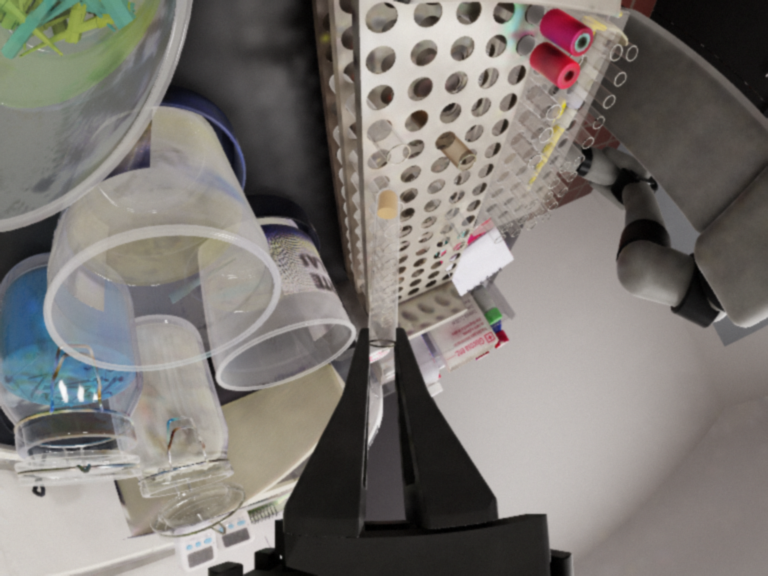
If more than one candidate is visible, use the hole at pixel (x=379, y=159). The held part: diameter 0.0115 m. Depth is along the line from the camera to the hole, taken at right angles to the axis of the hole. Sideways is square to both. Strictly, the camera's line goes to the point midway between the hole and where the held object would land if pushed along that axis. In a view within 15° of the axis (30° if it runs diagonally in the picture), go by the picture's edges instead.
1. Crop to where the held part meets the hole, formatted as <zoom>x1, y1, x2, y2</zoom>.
<zoom>320, 140, 460, 280</zoom>
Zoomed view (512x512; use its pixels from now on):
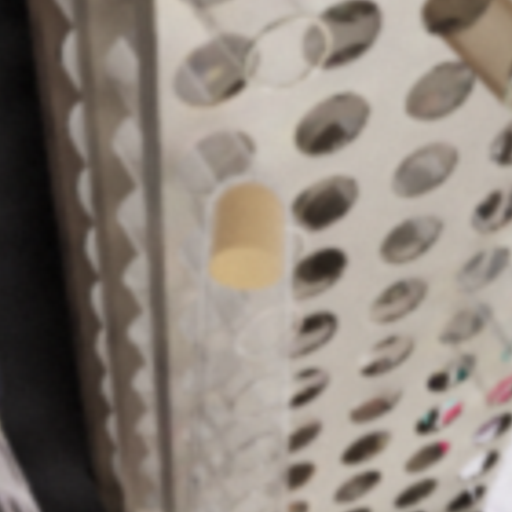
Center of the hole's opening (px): (216, 71)
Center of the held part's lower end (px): (249, 182)
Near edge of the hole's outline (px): (198, 44)
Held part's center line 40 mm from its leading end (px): (239, 453)
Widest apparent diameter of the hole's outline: 94 px
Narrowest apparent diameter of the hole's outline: 62 px
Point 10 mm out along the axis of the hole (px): (249, 117)
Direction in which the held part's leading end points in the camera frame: [0.04, -0.92, 0.38]
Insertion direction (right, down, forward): [-0.44, -0.81, 0.39]

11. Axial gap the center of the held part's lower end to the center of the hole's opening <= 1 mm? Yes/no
No
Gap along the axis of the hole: 15 mm
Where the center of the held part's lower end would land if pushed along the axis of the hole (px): (200, 109)

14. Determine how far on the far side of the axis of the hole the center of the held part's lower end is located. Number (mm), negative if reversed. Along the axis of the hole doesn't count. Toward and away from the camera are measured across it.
+5

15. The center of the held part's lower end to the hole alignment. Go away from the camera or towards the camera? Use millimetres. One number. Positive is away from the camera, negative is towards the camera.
-5

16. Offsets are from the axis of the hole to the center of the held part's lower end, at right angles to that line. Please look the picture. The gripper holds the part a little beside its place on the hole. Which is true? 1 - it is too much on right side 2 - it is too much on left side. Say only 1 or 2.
2

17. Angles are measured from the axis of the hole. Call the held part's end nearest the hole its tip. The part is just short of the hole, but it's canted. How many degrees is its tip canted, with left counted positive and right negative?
-27°

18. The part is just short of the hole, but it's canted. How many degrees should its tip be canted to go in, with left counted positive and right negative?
+27°
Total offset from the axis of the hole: 7 mm
